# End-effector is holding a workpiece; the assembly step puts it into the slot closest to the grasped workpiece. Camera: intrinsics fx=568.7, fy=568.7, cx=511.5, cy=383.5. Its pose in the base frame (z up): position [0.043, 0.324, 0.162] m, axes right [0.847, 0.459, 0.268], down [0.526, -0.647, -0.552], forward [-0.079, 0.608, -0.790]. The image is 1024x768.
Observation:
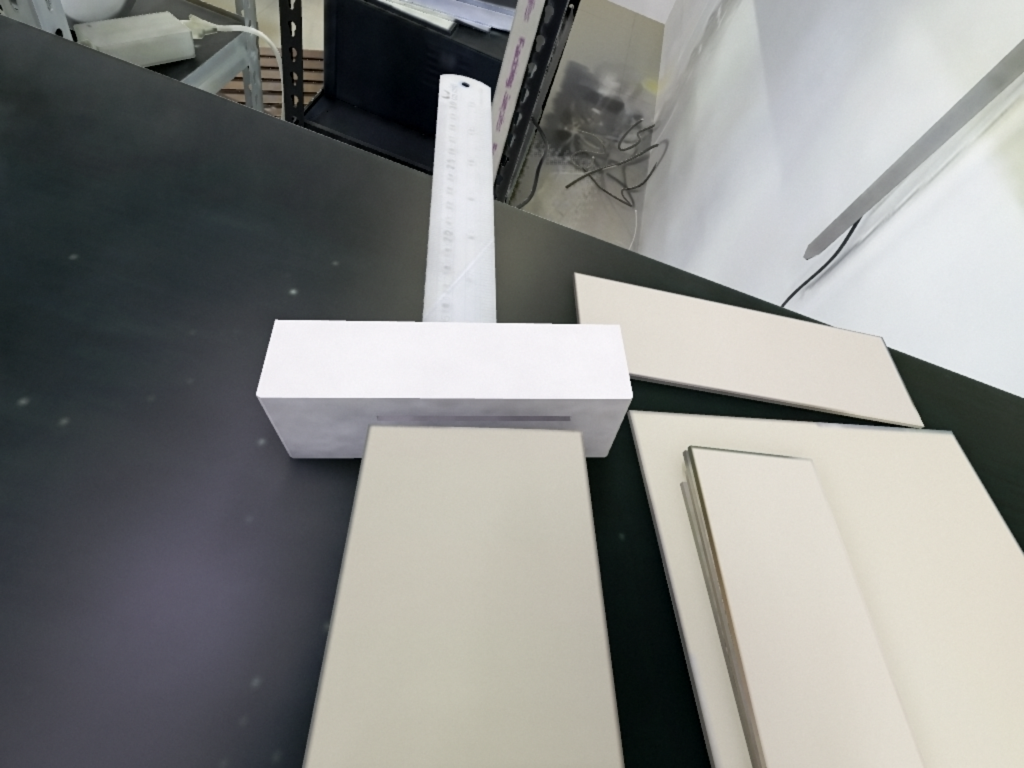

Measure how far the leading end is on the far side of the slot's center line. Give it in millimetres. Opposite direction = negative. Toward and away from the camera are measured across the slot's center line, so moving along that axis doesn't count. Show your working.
Leading end at (476, 429), slot at (475, 418)
Gap along the axis ≈ 10.1 mm
Pushed straight in, it lands at (476, 394)
Its miss has a component of 23.6 px closer to the camera
Scale that way ≈ 2.04 px/mm
Offset = 23.6 / 2.04 = 11.6 mm
So: -11.6
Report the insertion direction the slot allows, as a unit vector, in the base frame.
[-0.51, 0.86, 0.00]
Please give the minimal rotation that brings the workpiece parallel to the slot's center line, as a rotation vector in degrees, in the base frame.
[6, 4, 3]
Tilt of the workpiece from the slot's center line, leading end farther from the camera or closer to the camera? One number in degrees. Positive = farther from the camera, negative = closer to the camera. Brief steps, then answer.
If it were straight, the workpiece would be seen about 60° from end-on
It's seen about 52° from end-on
Its rear end leans 60 - 52 = 8° closer to the camera, so its leading end points farther from the camera
So: +8
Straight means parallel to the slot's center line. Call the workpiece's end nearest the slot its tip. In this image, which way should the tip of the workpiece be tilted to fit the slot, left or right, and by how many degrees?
Left, 2 degrees
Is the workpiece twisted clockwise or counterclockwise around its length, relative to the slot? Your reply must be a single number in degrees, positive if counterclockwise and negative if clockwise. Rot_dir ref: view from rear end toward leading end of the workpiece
-1
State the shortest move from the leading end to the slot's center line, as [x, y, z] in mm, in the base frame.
[1.9, 1.1, -11.4]
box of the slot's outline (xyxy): [376, 415, 571, 421]
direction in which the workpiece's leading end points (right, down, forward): [-0.02, -0.74, 0.67]
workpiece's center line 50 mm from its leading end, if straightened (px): (477, 655)
